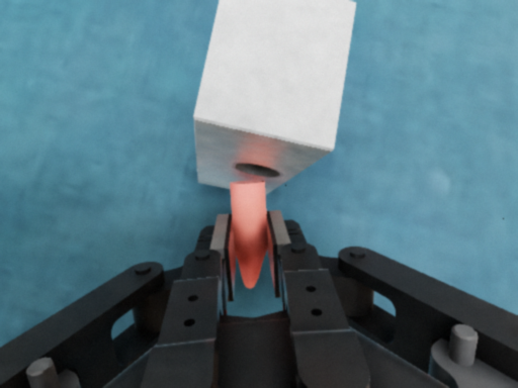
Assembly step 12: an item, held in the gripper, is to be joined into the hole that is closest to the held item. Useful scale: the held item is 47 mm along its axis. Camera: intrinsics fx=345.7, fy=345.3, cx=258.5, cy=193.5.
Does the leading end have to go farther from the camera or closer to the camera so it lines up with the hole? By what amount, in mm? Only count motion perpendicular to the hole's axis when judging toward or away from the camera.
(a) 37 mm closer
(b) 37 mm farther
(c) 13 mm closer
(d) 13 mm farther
c

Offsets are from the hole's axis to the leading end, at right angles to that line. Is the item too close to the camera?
No.
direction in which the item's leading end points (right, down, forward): [-0.05, -0.99, -0.12]
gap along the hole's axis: 3 mm
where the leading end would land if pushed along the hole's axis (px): [248, 175]
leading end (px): [247, 182]

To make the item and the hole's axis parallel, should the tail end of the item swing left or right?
left

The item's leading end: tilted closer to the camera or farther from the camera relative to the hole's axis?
closer

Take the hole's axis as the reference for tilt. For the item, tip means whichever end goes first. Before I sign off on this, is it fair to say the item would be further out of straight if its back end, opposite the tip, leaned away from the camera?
Yes
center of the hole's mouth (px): [257, 170]
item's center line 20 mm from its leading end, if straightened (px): [238, 227]
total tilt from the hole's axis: 20.6°
